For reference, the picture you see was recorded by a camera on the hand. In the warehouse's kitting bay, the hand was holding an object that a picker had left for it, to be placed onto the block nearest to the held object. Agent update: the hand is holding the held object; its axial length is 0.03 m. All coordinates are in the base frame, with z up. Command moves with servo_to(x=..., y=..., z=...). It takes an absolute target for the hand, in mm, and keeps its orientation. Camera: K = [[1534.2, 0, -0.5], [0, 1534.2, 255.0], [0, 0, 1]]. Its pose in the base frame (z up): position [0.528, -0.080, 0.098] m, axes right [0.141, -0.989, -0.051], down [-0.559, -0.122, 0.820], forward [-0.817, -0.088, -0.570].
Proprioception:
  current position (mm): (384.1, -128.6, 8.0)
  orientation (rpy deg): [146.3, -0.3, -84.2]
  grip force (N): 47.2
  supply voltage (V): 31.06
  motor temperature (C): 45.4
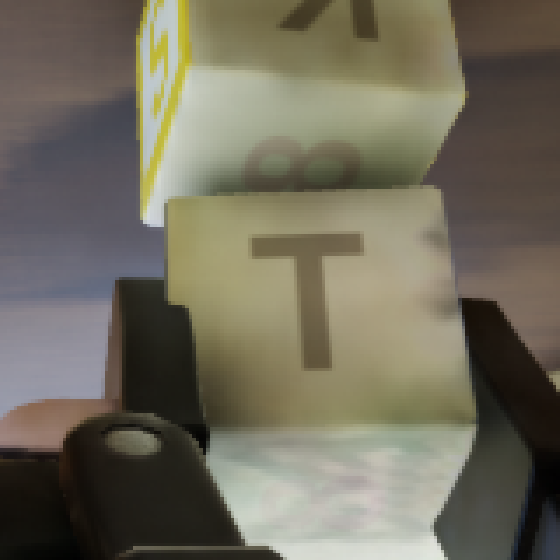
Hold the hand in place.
servo_to(x=384.1, y=-128.6, z=8.0)

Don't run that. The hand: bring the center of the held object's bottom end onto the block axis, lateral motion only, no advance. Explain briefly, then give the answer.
Now at (384.1, -128.6, 8.0)
Move by (15.4, 4.8, 0.0)
x: 384.1 + 15.4 = 399.5
y: -128.6 + 4.8 = -123.8
z: 8.0 + 0.0 = 8.0
Final answer: servo_to(x=399.5, y=-123.8, z=8.0)

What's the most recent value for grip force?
47.2 N
